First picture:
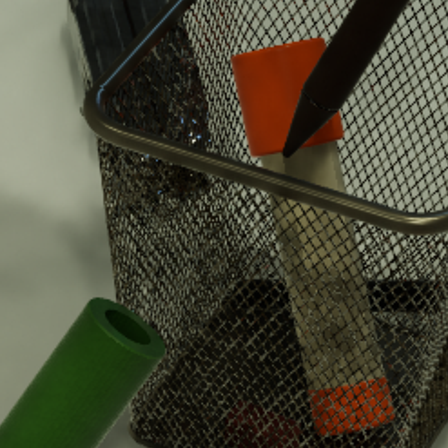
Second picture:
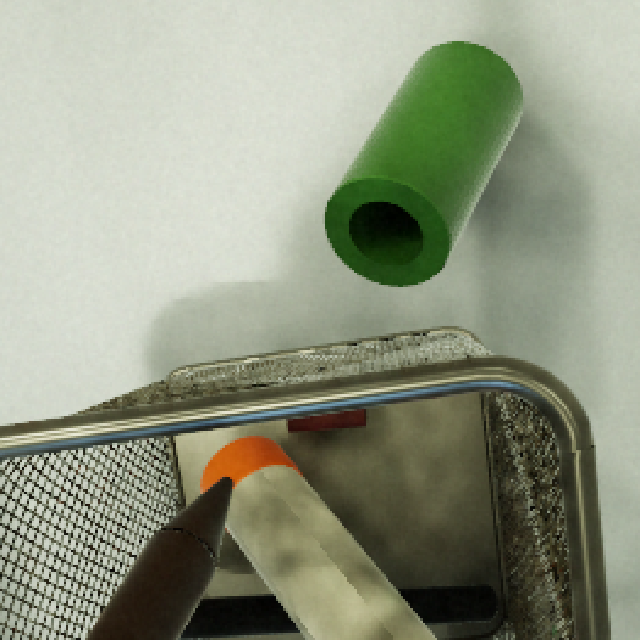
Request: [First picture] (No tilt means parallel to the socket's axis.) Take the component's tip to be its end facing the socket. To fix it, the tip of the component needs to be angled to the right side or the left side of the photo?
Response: It needs to be angled to the left side.
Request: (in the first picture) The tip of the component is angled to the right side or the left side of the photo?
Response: It is angled to the right side.
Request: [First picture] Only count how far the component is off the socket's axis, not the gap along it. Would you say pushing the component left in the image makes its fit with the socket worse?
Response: No
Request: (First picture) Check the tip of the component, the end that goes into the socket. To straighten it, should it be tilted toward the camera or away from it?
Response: Toward the camera
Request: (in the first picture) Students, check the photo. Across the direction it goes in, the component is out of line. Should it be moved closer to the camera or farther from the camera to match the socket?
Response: Closer
